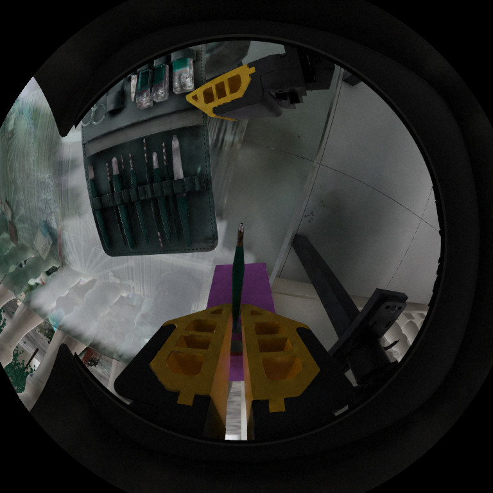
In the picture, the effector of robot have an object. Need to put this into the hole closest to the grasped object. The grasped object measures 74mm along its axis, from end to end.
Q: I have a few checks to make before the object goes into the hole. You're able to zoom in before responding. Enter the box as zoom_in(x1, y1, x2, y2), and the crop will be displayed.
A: zoom_in(190, 280, 290, 380)
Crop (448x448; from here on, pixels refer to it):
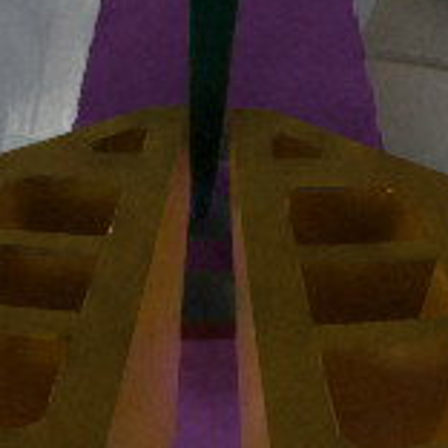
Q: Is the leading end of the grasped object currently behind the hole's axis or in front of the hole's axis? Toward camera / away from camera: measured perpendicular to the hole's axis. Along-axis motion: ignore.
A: In front
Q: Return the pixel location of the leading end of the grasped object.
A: (200, 216)
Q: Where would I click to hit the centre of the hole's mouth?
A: (203, 216)
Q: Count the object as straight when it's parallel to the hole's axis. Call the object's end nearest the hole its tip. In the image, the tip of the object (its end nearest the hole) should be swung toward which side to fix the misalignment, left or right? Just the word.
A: right
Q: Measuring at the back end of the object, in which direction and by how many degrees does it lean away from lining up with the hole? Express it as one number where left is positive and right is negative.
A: -5°
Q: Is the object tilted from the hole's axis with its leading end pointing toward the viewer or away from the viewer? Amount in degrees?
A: 14° away
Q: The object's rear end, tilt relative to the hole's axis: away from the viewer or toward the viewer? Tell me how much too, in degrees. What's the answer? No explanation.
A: 14° toward
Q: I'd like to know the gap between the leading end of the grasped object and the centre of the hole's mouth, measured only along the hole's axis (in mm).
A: 2
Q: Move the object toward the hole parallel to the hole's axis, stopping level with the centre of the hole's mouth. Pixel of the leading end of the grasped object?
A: (202, 226)
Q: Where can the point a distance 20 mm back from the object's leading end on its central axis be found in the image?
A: (205, 143)
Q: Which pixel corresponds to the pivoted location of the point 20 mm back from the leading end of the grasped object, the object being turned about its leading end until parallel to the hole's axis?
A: (186, 113)
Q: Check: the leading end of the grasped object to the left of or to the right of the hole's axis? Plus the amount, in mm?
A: 0 mm
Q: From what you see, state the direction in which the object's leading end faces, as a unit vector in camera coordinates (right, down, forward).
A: [-0.08, 0.78, 0.63]
